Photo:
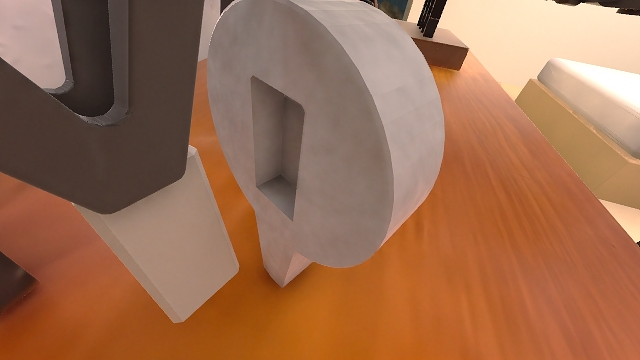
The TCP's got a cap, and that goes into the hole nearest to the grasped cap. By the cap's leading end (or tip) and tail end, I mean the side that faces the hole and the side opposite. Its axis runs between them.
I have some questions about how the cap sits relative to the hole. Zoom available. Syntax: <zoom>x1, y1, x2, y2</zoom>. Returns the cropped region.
<zoom>90, 0, 400, 310</zoom>
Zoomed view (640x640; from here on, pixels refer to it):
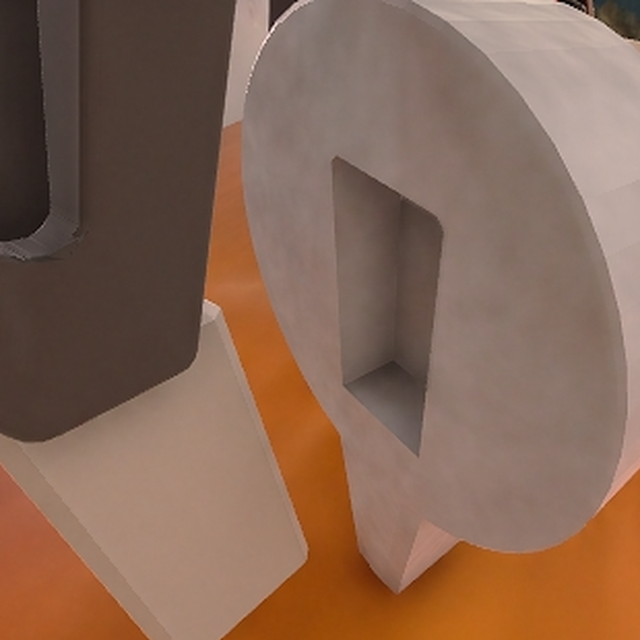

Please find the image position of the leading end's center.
[231, 419]

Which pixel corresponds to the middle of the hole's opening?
[380, 324]

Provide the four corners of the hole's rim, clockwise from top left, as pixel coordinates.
[330, 151], [444, 220], [419, 458], [342, 385]

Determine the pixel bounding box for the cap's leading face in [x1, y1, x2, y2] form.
[126, 251, 314, 552]

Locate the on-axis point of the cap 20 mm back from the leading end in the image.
[70, 518]

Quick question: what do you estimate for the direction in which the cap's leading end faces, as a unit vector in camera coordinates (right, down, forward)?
[0.59, -0.49, 0.64]

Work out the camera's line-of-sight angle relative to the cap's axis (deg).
74°

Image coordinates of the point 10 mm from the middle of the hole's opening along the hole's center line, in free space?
[325, 348]

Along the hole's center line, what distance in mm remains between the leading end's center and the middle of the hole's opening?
25 mm

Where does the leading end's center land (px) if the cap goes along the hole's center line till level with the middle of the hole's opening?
[377, 349]

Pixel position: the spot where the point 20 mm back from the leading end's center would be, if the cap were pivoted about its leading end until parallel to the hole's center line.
[59, 502]

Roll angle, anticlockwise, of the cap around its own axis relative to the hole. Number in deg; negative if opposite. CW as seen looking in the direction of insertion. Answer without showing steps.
10

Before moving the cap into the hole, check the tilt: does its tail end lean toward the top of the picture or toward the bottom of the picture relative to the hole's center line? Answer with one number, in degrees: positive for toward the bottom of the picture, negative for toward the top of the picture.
6

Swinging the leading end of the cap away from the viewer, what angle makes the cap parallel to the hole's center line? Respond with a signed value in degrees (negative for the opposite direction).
-5

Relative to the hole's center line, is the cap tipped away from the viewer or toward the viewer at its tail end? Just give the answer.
toward

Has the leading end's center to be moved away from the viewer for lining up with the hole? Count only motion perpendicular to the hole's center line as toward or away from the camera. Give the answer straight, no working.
no

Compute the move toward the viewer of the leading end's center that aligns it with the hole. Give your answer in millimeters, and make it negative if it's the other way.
5

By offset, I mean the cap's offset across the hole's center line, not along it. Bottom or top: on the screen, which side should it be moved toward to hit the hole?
top

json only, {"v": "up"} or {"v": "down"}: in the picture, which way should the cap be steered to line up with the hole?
{"v": "up"}

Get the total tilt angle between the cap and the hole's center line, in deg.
8°
